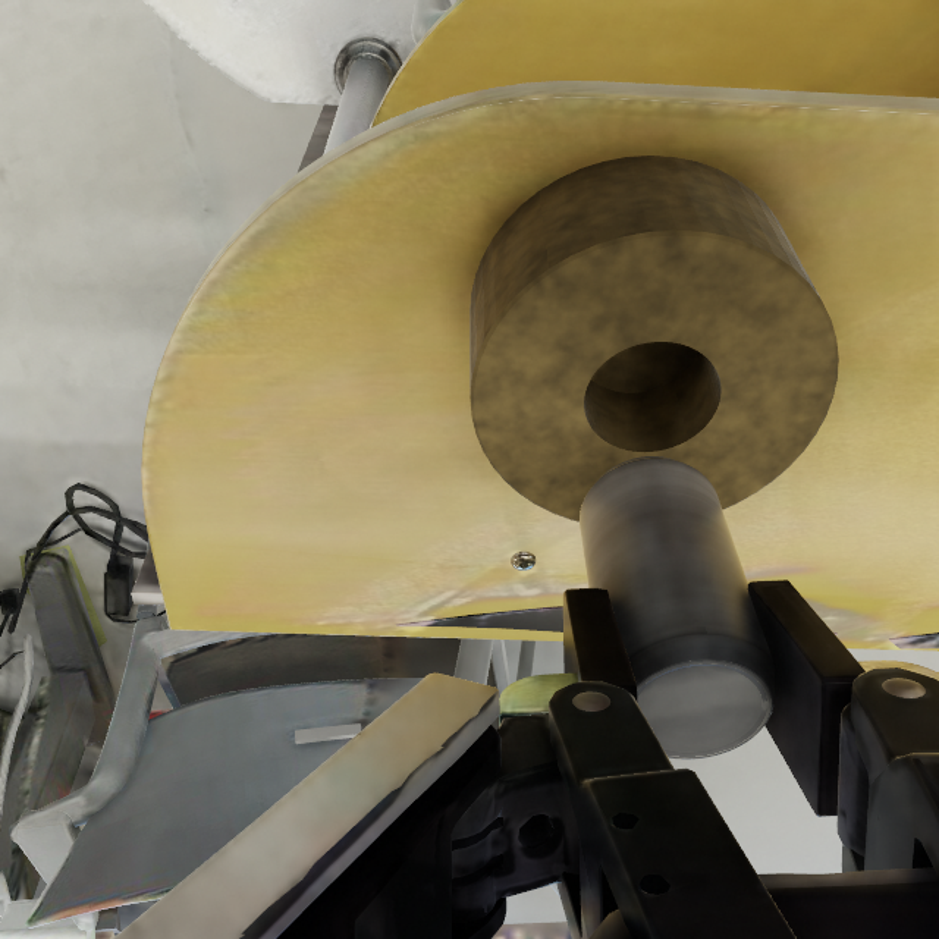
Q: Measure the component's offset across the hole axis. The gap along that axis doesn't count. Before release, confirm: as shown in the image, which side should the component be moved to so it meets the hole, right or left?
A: Right

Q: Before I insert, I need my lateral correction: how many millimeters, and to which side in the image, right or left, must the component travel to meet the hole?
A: 5.9 mm, right

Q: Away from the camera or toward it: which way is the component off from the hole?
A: away

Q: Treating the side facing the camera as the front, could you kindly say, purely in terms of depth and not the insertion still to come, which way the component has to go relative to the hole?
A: Toward the front

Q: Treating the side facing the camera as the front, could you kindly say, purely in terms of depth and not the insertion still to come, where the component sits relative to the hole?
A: Behind it

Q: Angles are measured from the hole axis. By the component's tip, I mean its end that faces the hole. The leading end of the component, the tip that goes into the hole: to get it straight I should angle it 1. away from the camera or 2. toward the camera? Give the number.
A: 2
